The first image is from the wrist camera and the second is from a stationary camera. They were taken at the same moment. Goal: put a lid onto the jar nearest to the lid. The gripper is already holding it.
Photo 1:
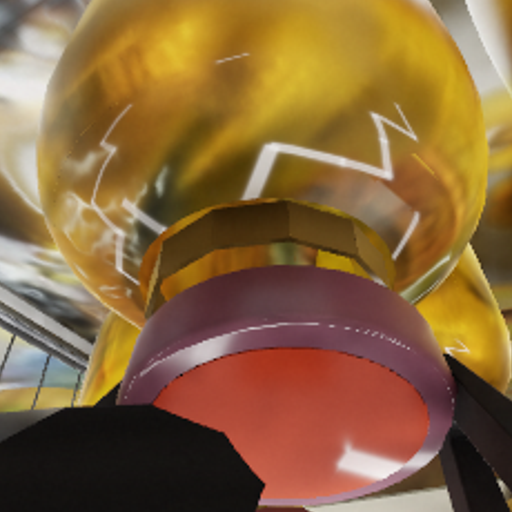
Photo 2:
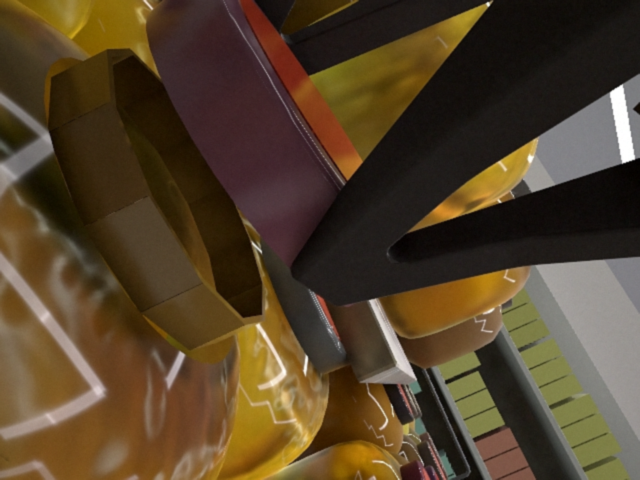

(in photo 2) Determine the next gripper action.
Tilt the lid's back end 8° down in the image and 8° away from the camera, pivoting on its leading end. Move the lid 0.9 mm up in the image and 4.4 mm towards the camera. Then slide it straight on.
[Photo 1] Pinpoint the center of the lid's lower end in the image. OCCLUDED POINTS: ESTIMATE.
x=285, y=382
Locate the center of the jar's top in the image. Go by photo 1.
x=270, y=322
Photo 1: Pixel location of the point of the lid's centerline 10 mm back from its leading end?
x=286, y=418
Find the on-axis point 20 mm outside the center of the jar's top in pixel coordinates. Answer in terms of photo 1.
x=273, y=395
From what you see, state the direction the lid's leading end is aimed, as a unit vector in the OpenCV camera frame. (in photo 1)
[0.00, -0.66, 0.75]
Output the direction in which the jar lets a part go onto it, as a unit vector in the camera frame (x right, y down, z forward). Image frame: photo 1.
[-0.03, -0.79, 0.61]
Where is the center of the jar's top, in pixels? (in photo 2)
x=199, y=188
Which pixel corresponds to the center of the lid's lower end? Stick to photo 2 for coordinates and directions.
x=268, y=159
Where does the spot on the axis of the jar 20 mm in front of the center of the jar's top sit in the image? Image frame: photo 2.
x=285, y=147
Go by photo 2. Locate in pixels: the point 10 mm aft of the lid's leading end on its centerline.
x=306, y=134
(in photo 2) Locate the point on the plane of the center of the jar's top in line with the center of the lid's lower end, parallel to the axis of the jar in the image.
x=205, y=190
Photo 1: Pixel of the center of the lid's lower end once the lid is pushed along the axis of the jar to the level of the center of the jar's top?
x=282, y=328
